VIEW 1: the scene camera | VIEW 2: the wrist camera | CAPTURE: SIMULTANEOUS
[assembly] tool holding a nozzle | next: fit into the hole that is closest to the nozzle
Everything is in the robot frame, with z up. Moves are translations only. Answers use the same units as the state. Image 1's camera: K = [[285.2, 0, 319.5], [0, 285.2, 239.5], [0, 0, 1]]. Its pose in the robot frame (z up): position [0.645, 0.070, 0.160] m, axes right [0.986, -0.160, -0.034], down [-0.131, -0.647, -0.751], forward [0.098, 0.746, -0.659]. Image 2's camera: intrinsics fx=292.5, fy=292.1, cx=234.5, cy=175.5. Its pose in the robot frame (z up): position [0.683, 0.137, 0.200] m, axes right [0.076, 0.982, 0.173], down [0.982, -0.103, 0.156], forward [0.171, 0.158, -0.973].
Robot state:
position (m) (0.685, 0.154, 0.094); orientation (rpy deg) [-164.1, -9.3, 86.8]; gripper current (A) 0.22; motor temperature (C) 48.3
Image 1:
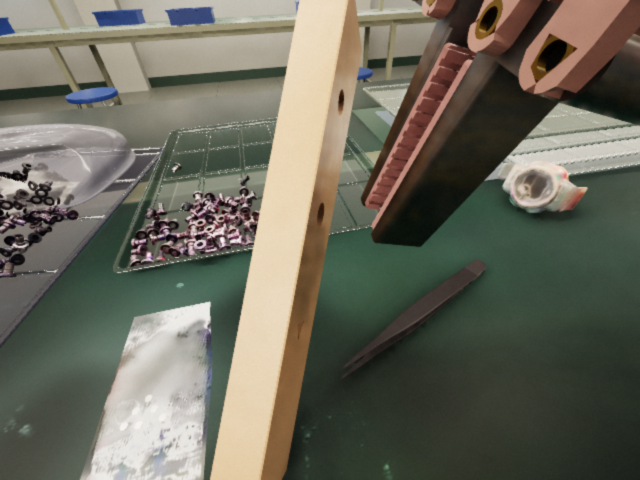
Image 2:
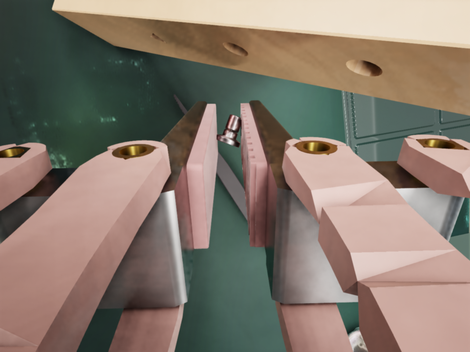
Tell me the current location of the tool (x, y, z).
(0.685, 0.154, 0.094)
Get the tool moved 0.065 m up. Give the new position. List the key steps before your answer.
Now at (0.685, 0.154, 0.094)
Move by (0.000, 0.000, 0.065)
x: 0.685 + 0.000 = 0.685
y: 0.154 + 0.000 = 0.154
z: 0.094 + 0.065 = 0.159
=> (0.685, 0.154, 0.159)
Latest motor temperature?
48.3 C
